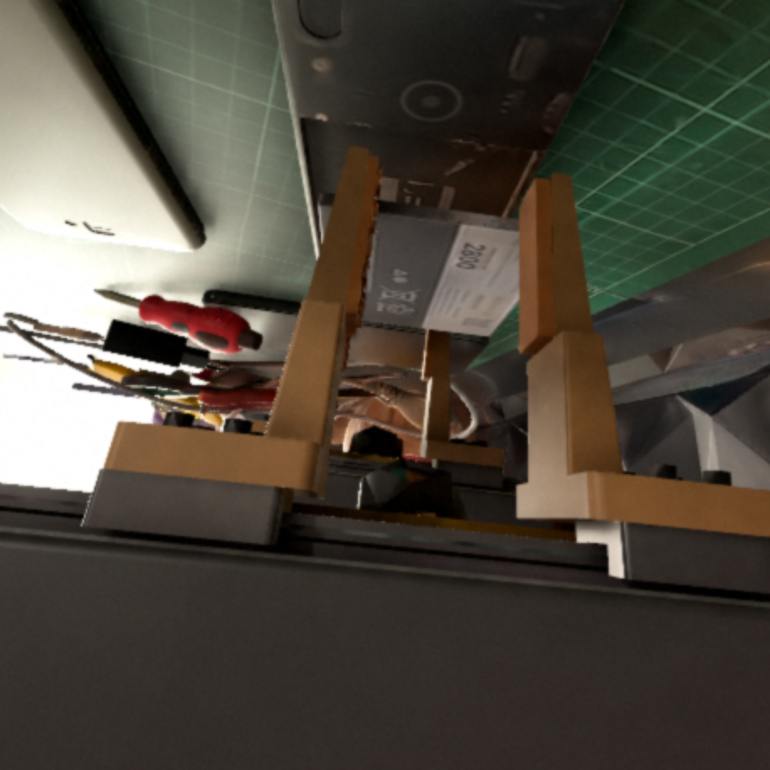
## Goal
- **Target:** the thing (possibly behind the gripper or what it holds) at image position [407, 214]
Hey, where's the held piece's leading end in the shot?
[424, 275]
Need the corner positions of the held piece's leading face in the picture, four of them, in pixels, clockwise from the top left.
[319, 189], [569, 225], [490, 328], [330, 307]
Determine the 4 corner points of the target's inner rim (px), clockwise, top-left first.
[298, 116], [540, 151], [476, 277], [320, 256]
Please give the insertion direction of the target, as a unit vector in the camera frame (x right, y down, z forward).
[0.11, -0.90, 0.41]
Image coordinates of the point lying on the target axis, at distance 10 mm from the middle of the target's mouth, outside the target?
[403, 241]
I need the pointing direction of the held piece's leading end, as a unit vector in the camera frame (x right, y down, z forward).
[0.10, -0.90, 0.42]
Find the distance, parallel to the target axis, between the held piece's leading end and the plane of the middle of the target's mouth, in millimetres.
22.8 mm
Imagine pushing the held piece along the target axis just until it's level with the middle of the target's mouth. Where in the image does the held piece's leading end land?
[431, 210]
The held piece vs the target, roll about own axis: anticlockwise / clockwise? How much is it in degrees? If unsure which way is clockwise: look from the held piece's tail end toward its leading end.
clockwise, 1°
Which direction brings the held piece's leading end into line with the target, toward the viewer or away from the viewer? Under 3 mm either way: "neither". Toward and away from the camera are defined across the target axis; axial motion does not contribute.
away
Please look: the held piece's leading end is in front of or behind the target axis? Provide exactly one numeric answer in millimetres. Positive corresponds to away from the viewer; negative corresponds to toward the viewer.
-4.4
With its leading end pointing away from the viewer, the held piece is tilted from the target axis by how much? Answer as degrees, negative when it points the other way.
0
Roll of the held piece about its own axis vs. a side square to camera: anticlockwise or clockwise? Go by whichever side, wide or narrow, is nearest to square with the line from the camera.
clockwise
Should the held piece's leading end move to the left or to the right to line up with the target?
left
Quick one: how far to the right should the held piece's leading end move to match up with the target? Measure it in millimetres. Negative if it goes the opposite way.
-7.7
